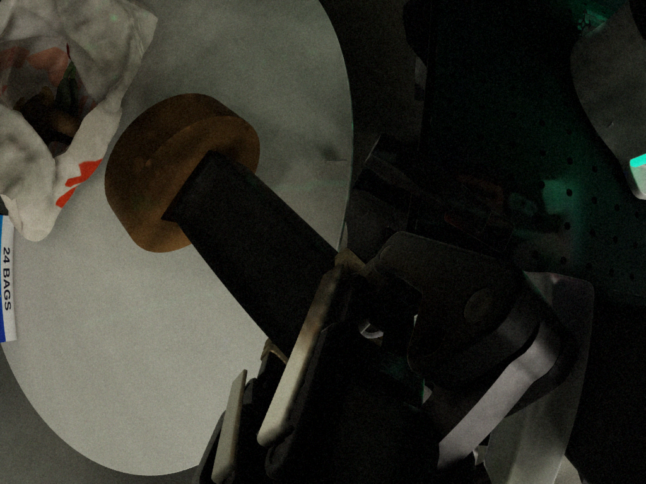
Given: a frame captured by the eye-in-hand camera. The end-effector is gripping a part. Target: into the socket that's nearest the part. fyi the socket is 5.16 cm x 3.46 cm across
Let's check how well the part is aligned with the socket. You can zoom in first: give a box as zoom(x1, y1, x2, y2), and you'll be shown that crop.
zoom(120, 70, 360, 310)
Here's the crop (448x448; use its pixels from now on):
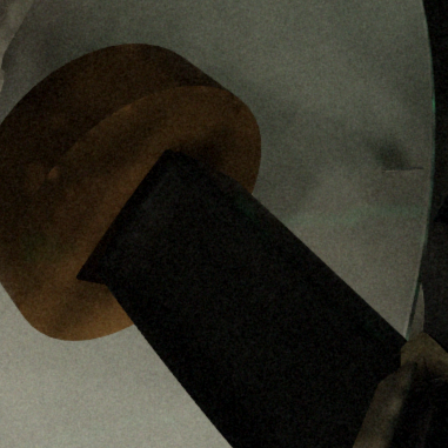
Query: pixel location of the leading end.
(162, 218)
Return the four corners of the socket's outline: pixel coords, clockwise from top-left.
(167, 147), (219, 178), (135, 290), (74, 278)
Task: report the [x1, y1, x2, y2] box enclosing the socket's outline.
[74, 147, 219, 290]
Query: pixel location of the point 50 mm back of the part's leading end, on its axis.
(249, 316)
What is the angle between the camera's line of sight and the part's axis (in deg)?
50°
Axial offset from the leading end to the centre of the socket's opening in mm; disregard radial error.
2.1 mm
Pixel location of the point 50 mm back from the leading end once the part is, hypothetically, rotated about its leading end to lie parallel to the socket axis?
(260, 314)
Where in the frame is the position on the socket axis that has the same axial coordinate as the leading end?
(152, 229)
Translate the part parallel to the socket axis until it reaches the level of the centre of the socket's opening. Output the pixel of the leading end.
(158, 215)
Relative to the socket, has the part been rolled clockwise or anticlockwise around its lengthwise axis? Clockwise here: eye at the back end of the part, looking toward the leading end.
Anticlockwise
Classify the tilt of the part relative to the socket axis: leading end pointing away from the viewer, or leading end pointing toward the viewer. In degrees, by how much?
Away, 5°
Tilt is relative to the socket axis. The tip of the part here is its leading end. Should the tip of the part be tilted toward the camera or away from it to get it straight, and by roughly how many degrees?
Toward the camera, 5°
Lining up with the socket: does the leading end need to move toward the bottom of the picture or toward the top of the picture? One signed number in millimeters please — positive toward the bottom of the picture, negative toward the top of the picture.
4.8
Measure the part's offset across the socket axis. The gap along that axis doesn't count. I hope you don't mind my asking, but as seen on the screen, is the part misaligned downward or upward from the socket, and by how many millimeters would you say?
Upward, 4.8 mm
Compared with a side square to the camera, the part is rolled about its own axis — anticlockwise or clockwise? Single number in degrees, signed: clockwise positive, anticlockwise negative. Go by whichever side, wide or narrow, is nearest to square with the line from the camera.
-20
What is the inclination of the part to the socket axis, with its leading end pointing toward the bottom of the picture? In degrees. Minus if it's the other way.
-3
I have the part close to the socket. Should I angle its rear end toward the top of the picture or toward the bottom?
Top
